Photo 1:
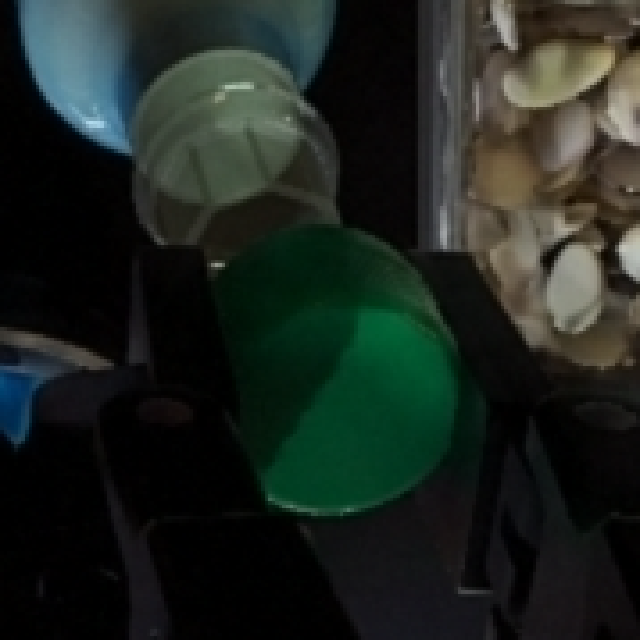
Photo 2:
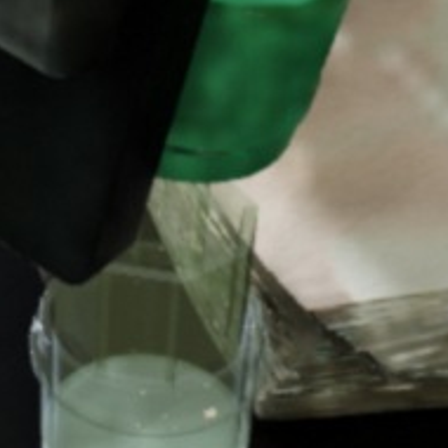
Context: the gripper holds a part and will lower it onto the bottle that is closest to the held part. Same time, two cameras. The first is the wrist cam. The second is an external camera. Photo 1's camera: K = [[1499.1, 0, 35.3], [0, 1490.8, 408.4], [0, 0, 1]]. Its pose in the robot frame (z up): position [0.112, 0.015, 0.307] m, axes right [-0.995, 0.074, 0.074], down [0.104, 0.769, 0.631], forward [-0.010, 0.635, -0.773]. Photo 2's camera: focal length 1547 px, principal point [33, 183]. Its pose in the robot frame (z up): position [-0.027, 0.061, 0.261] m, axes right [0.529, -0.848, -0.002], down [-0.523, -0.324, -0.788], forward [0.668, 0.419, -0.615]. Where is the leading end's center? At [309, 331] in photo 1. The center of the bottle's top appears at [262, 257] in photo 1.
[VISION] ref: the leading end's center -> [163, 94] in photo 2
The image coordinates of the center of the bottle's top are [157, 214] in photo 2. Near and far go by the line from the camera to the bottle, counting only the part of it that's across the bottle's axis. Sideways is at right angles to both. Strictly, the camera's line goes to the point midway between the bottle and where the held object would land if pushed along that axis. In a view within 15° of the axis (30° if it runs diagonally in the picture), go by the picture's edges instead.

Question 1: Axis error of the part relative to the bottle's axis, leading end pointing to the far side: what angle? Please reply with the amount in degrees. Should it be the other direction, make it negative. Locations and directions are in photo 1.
12
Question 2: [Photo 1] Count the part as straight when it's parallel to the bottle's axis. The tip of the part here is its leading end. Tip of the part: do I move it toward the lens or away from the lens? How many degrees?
Toward the lens, 12°
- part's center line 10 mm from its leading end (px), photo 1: [325, 372]
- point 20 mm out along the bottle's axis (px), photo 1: [298, 360]
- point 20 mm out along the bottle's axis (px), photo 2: [167, 48]
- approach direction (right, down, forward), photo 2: [0.00, 0.79, 0.62]
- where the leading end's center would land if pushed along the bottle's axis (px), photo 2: [155, 228]
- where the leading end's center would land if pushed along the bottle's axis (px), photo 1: [279, 249]
